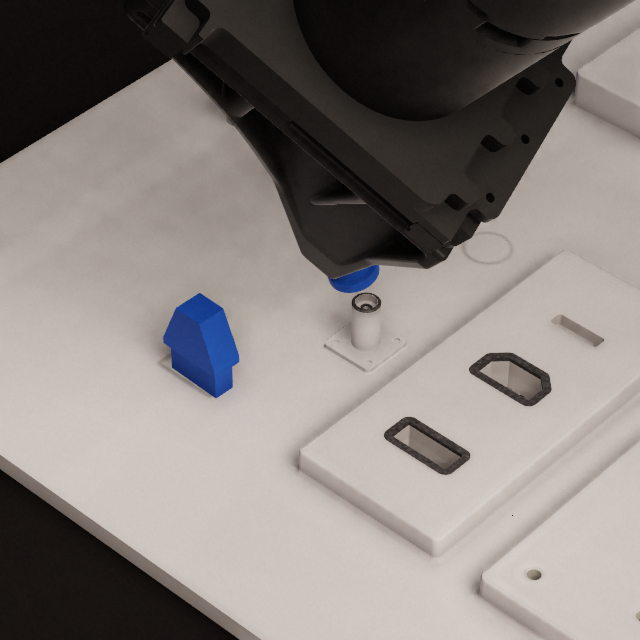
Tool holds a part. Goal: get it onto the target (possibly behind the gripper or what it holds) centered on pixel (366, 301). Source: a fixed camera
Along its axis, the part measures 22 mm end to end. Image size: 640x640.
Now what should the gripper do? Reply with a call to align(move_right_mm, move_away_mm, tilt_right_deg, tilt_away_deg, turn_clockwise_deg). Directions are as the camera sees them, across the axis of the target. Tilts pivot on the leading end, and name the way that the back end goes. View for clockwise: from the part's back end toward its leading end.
align(3.5, 4.0, 13, 8, 0)
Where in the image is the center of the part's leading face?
(354,274)
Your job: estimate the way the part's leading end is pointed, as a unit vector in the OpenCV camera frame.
[0.23, 0.64, 0.73]
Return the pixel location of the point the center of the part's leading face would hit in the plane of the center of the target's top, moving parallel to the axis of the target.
(353,310)
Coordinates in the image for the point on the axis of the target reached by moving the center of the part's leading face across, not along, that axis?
(367,265)
